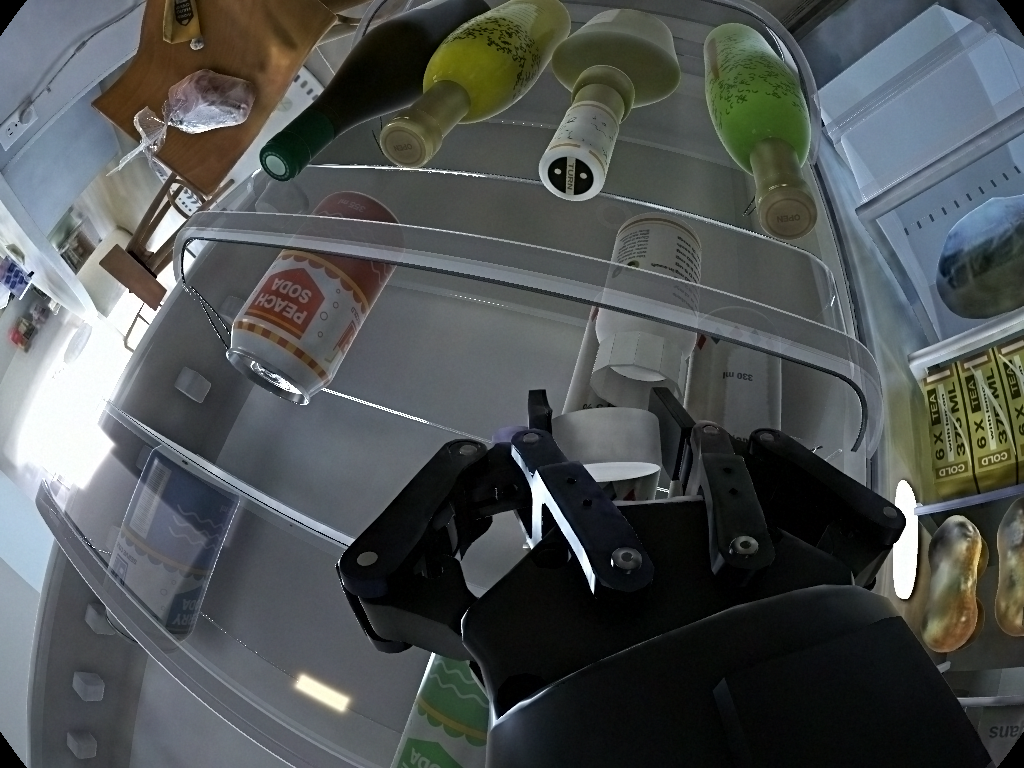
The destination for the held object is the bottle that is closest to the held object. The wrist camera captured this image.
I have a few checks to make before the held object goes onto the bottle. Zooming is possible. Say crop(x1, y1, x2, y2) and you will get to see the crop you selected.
crop(510, 310, 720, 520)
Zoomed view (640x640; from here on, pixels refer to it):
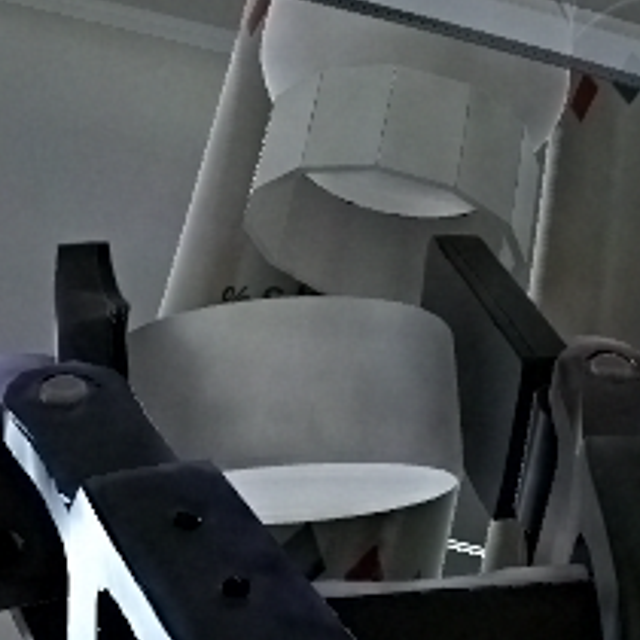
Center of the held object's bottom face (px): (277, 352)
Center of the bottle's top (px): (382, 246)
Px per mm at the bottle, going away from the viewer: 3.6
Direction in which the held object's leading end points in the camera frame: [0.00, -0.93, 0.37]
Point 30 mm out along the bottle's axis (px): (334, 459)
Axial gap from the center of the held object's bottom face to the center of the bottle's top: 17.8 mm
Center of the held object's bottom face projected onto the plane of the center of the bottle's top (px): (307, 230)
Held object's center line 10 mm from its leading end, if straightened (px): (258, 425)
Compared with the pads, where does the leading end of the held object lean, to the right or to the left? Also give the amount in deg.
1° right
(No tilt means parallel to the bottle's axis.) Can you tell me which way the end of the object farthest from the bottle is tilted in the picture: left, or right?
Right
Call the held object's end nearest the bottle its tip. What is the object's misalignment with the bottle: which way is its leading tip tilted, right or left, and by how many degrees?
Left, 17 degrees
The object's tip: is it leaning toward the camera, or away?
toward
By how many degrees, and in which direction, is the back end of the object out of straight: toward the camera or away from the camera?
6°, away from the camera
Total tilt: 19°
